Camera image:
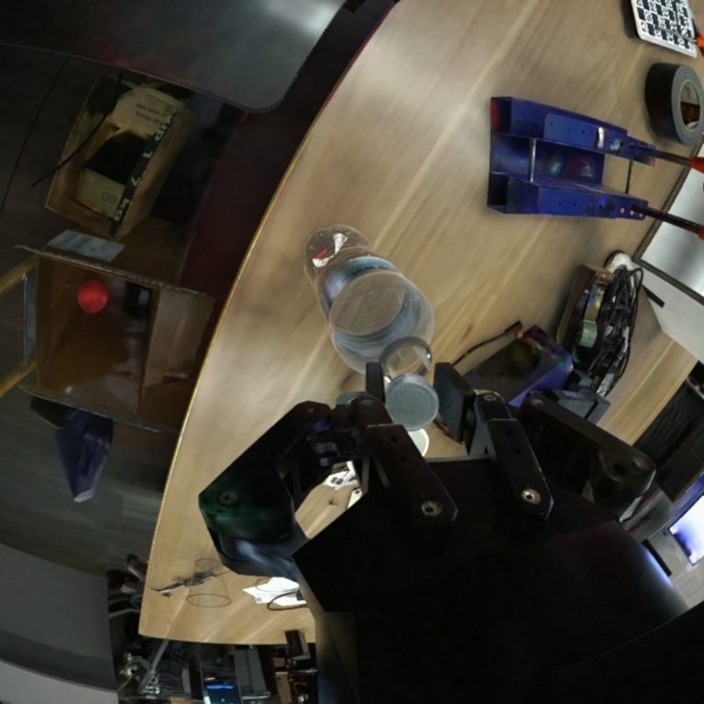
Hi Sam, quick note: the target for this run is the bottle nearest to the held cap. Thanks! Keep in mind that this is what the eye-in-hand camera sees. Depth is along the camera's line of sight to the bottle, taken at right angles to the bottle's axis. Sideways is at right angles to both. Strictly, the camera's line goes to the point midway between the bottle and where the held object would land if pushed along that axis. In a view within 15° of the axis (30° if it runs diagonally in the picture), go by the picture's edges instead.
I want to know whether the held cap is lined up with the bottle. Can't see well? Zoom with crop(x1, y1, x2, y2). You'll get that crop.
crop(340, 340, 460, 460)
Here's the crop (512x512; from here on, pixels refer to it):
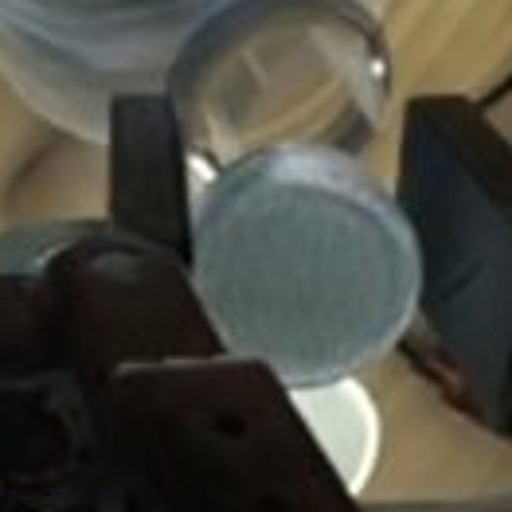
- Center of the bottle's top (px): (309, 137)
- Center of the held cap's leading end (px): (290, 249)
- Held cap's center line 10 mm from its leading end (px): (308, 291)
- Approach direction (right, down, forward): [-0.23, -0.55, 0.80]
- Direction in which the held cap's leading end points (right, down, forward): [-0.05, -0.34, 0.94]
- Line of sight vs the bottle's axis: 44°
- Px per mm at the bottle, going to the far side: 6.1
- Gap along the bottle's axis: 12 mm
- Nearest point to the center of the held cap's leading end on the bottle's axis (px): (348, 201)
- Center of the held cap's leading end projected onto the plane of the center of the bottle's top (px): (255, 183)
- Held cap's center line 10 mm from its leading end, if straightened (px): (322, 308)

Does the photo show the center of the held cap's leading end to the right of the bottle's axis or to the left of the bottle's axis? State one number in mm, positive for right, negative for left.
-8

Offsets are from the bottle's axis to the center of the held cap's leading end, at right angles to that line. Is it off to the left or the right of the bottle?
left

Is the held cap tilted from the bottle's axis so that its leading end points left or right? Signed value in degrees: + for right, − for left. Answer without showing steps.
2

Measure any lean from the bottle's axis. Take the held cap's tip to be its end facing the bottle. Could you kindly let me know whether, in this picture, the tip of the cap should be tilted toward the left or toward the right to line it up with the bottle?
The tip should be tilted toward the left.

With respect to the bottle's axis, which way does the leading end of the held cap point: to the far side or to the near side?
Far side

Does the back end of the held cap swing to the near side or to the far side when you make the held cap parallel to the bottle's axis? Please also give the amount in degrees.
Far side, 18°

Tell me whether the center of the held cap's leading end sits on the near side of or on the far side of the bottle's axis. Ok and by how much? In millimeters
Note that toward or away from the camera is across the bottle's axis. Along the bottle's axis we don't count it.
Far side, 2 mm

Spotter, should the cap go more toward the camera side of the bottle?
Yes
